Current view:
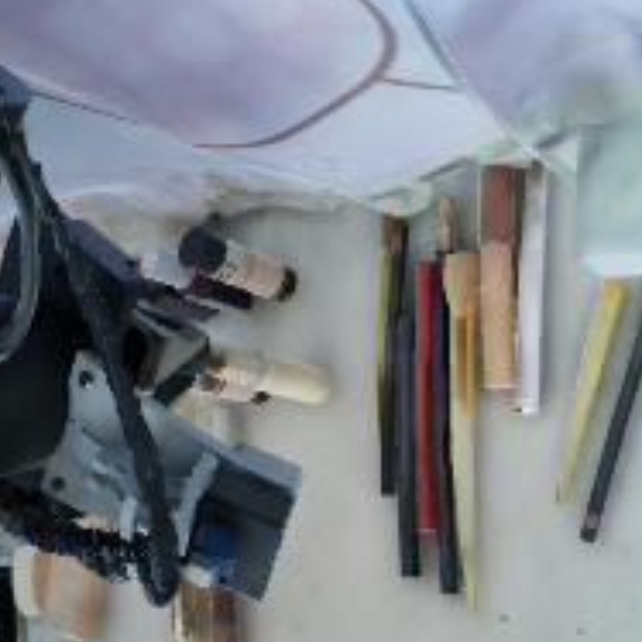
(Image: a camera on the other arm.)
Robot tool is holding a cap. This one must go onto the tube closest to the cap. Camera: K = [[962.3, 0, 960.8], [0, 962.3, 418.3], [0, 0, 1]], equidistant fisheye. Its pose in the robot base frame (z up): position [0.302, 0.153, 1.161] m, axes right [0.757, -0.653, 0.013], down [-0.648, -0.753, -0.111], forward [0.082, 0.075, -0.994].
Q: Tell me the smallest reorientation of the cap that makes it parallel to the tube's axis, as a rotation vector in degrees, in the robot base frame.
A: [6, 11, 0]

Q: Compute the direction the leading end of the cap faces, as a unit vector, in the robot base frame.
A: [0.19, -0.10, -0.98]

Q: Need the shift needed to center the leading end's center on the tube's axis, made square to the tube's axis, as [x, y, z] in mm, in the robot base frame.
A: [3.1, -5.5, 0.0]

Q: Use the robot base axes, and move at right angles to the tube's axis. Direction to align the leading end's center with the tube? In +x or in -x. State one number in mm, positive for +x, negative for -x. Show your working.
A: Move down in the image ≈ 0.9 mm, along [-0.79, -0.62, 0.00]
Move away from the camera ≈ -6.2 mm, along [-0.62, 0.79, 0.00]
x: 0.9 × -0.79 + -6.2 × -0.62 = 3.1 mm
Answer: 3.1

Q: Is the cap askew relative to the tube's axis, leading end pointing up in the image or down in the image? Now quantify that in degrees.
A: Can't tell exactly from this view: probably between 26° up and 3° down. A closer look or another angle would help.

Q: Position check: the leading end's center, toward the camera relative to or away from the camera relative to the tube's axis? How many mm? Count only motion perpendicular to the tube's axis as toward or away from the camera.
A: Hard to tell from this view: probably between 4.0 mm away and 14.0 mm away. A closer look or another angle would help.

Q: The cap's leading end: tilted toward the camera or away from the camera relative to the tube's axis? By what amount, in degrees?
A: Can't tell exactly from this view: somewhere between 31° toward and 2° toward. I'd look again from closer, or from another side.
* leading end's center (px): (201, 353)
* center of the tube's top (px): (216, 360)
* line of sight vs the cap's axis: 57°
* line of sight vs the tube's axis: 45°
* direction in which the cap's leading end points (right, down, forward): [0.19, 0.07, 0.98]
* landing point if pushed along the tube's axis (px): (207, 355)
